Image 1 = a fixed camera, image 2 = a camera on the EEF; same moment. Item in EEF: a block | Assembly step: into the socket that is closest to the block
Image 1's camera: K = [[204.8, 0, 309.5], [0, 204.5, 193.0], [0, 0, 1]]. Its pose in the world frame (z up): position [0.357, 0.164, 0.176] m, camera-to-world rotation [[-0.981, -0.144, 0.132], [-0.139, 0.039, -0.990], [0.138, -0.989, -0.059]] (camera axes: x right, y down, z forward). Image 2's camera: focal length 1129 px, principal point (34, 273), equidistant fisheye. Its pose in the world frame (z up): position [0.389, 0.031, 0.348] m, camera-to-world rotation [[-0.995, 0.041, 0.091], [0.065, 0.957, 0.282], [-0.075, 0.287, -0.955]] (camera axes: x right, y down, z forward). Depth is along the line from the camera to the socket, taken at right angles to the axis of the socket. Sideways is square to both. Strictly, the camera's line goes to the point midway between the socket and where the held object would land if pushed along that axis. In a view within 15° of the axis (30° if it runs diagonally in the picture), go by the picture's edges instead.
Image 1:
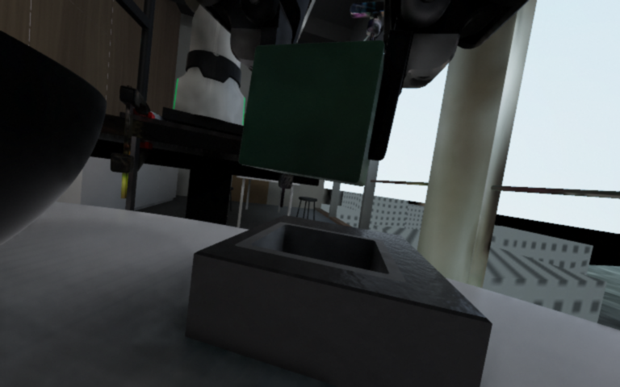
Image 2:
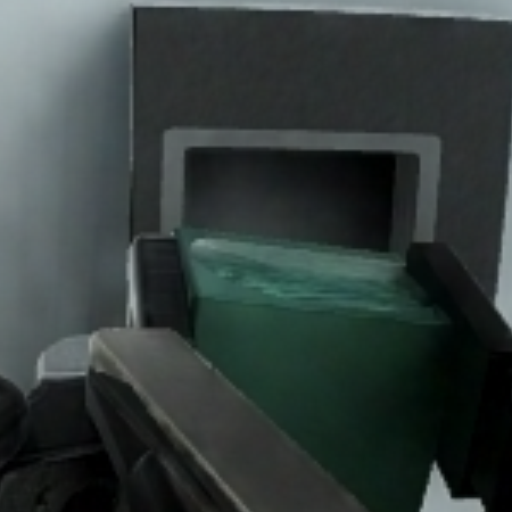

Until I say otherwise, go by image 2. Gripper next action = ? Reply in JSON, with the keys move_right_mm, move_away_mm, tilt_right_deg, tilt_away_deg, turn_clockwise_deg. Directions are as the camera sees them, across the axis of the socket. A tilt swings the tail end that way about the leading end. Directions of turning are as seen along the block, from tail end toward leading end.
{"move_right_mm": 10.1, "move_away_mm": -2.9, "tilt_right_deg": -2, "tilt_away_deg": -1, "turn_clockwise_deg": -7}
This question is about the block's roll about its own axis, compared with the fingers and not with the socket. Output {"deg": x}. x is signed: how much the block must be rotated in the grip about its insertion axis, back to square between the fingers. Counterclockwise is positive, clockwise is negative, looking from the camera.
{"deg": 6}
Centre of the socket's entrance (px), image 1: (323, 242)
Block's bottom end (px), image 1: (308, 176)
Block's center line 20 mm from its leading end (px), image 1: (318, 119)
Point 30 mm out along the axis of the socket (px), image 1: (334, 164)
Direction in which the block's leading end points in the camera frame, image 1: [-0.17, 0.98, 0.06]
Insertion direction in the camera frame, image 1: [-0.14, 0.99, 0.06]
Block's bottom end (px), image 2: (271, 331)
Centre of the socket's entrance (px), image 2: (299, 249)
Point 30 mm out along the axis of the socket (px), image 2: (327, 301)
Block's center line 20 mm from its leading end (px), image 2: (293, 377)
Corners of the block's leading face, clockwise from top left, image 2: (172, 224), (399, 253), (361, 430), (144, 407)
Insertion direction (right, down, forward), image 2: [0.08, -0.29, 0.96]
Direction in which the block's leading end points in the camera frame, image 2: [0.04, -0.28, 0.96]
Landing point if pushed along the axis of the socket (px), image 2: (255, 287)
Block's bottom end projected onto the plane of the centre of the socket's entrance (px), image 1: (299, 243)
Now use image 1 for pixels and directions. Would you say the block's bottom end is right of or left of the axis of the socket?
Left
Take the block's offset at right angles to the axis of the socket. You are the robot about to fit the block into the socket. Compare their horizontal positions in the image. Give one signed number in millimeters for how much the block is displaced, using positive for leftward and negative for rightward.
+8.6 mm
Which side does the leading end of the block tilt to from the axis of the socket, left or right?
Left
